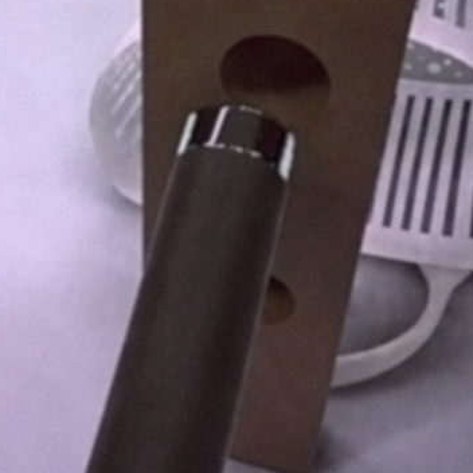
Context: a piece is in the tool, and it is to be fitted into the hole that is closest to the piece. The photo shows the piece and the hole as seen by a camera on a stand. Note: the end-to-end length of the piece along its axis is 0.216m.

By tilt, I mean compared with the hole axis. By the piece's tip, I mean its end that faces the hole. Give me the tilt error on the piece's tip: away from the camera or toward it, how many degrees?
Toward the camera, 16°
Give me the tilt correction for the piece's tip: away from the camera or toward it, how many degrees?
Away from the camera, 16°
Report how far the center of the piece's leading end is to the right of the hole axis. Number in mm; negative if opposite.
-2.4
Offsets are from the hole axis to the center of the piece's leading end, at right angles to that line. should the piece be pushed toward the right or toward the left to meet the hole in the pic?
toward the right
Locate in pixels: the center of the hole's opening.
(274, 80)
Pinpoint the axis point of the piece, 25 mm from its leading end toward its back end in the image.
(206, 266)
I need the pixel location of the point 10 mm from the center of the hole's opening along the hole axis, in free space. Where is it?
(262, 118)
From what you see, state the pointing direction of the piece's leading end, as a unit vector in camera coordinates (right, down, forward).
[0.26, -0.82, 0.52]
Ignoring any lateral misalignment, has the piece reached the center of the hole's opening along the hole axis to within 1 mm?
No
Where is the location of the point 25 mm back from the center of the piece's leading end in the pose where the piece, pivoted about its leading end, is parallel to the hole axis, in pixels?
(203, 241)
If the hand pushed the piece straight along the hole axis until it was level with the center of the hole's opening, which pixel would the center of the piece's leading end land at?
(261, 77)
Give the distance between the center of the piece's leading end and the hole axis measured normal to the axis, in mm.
2.4
